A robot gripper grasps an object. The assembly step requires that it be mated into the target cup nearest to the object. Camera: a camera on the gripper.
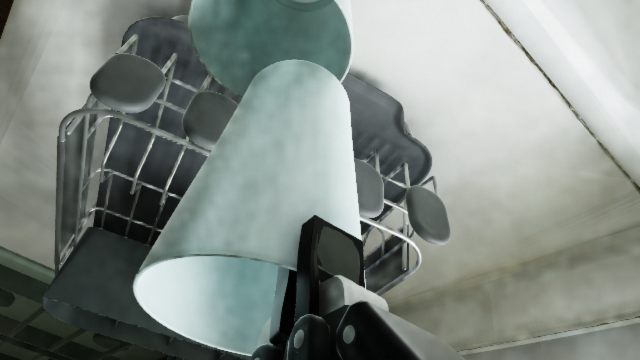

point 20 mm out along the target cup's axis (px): [262, 65]
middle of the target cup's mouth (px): [270, 44]
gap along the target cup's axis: 10 mm
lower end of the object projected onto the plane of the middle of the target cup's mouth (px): [302, 90]

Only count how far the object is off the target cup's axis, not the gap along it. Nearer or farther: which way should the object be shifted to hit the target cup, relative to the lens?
Nearer

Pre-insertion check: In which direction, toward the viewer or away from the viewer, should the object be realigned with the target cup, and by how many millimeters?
Toward the viewer, 22 mm
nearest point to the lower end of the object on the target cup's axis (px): [266, 54]

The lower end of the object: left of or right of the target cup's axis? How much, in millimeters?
24 mm right

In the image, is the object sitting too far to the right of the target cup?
Yes
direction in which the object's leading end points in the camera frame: [0.12, -0.75, 0.65]
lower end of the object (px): [299, 100]

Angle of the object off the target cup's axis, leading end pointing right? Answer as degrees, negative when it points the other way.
-1

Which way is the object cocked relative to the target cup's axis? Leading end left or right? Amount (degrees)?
1° left
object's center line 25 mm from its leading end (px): [292, 131]
